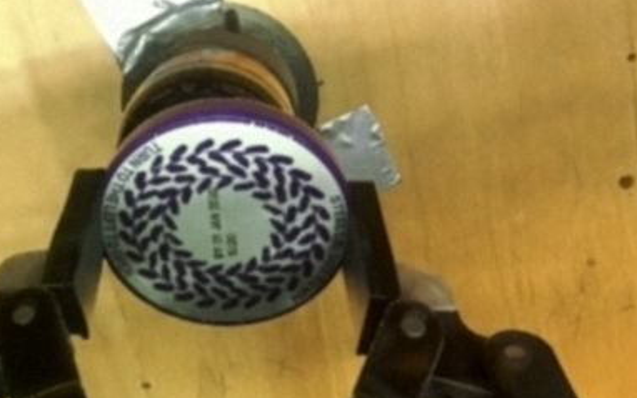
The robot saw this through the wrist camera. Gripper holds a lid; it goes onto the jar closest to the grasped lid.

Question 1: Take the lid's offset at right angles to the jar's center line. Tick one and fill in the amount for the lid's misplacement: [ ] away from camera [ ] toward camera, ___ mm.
Toward camera, 6.4 mm
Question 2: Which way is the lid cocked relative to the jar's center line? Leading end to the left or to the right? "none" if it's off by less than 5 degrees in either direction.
none
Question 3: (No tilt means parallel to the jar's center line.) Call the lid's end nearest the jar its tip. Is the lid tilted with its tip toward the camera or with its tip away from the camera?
It's tilted 13° with its tip toward the camera.
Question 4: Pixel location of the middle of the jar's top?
[201, 178]
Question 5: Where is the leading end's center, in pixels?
[224, 208]
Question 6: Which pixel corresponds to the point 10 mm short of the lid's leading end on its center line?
[223, 231]
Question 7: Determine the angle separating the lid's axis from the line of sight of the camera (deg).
34
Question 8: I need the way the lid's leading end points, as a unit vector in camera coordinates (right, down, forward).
[0.02, -0.45, 0.89]
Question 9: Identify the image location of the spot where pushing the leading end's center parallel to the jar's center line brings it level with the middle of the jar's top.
[228, 164]
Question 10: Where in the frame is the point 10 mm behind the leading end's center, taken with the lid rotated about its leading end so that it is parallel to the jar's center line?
[223, 223]
